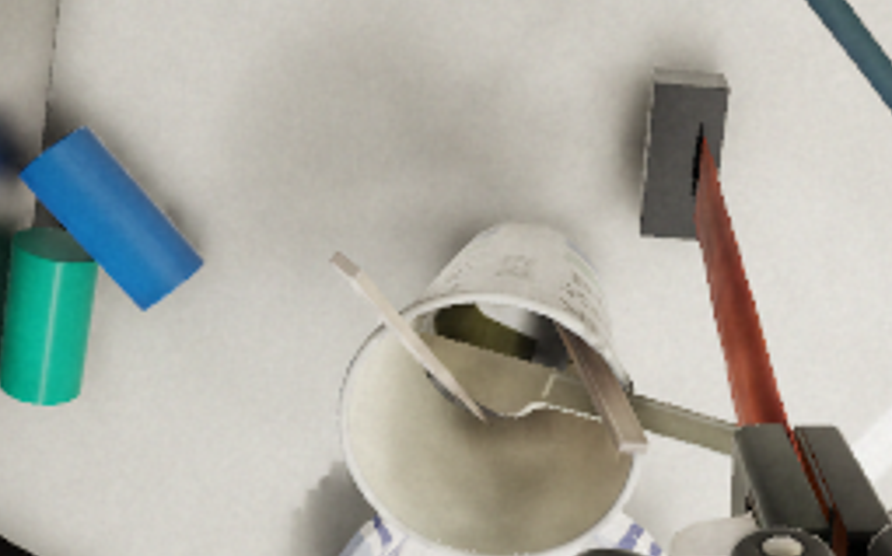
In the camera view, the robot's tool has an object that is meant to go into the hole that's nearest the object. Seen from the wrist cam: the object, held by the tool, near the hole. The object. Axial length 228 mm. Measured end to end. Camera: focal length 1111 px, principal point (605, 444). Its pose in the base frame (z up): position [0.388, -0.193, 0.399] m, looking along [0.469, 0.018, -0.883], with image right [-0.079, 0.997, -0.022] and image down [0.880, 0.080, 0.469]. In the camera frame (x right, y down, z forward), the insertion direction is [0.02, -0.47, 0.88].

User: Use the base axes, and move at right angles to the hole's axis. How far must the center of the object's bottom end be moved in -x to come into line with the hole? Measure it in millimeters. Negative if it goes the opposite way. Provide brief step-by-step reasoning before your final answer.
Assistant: Move right ≈ 0.9 mm, along [-0.08, 1.00, 0.00]
Move down in the image ≈ 1.3 mm, along [1.00, 0.08, 0.00]
x: 0.9 × -0.08 + 1.3 × 1.0 = 1.2 mm
Final answer: -1.2

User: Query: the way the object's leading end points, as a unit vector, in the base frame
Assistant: [0.01, -0.01, -1.00]

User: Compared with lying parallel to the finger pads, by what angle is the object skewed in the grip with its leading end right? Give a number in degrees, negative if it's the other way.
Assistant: 2

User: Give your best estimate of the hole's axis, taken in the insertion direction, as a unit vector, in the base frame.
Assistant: [0.00, 0.00, -1.00]

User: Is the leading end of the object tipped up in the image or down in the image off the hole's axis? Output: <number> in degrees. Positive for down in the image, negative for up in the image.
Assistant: 0

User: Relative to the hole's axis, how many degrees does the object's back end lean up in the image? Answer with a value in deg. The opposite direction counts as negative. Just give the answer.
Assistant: 0

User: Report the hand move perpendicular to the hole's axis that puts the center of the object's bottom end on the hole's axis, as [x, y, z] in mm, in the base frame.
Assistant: [1.3, 1.0, 0.0]

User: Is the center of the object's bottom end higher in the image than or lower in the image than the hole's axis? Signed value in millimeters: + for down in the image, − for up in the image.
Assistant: -1.3

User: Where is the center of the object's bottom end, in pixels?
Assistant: (699, 178)

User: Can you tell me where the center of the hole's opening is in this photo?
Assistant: (698, 163)

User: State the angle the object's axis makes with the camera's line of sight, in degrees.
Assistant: 15 degrees

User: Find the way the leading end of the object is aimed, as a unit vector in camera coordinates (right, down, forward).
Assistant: [0.01, -0.46, 0.89]

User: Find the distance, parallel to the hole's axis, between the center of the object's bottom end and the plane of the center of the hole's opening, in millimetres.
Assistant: Unclear from nearly end-on: probably 0 to 33 mm. A side view would settle it.

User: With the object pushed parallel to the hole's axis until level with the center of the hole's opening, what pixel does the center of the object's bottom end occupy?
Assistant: (695, 159)

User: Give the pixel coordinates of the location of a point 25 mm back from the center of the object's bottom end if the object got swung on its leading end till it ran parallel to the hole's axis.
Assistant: (704, 199)
